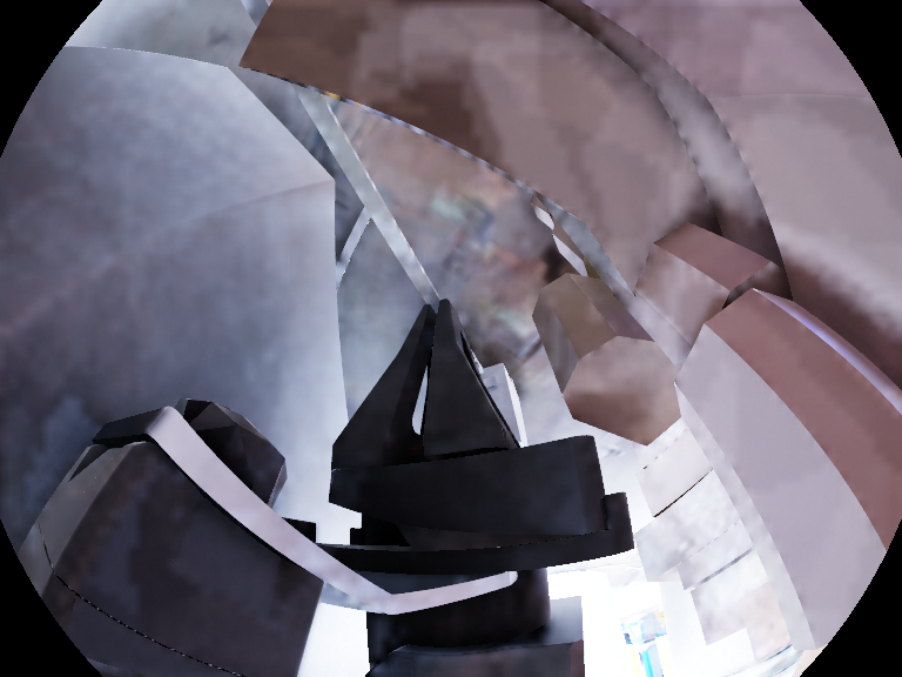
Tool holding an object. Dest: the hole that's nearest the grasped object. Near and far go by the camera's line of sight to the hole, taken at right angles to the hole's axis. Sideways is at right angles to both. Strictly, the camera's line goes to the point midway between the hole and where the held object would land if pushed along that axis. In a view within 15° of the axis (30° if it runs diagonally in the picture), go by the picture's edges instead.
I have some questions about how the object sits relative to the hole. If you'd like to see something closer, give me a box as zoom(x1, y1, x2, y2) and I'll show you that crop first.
zoom(430, 340, 550, 460)
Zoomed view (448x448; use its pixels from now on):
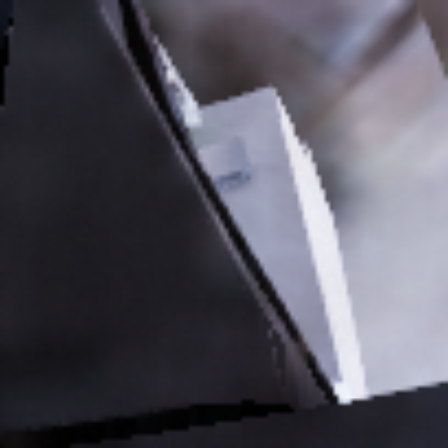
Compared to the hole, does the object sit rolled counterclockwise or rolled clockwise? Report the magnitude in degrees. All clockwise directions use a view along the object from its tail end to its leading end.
Unclear from this view: probably between 11.0° clockwise and 19.0° counterclockwise. I'd look again from closer, or from another side.
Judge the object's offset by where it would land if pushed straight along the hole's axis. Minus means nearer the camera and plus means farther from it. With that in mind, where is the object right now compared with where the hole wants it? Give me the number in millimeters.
+4.8 mm
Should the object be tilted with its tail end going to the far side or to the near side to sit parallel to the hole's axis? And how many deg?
Hard to tell from this view: probably between 35.0° to the near side and 18.0° to the far side. I'd look again from closer, or from another side.
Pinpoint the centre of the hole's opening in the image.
(210, 168)
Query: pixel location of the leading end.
(181, 122)
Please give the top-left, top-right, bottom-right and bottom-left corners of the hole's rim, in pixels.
(170, 157), (242, 136), (252, 179), (178, 201)
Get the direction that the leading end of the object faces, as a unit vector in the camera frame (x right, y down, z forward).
[0.35, 0.56, 0.75]
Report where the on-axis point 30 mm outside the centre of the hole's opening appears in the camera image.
(153, 75)
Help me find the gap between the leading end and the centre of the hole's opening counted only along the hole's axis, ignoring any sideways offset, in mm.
8.3 mm
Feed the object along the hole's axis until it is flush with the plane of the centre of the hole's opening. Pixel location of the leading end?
(196, 145)
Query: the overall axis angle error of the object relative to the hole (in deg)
2.6°
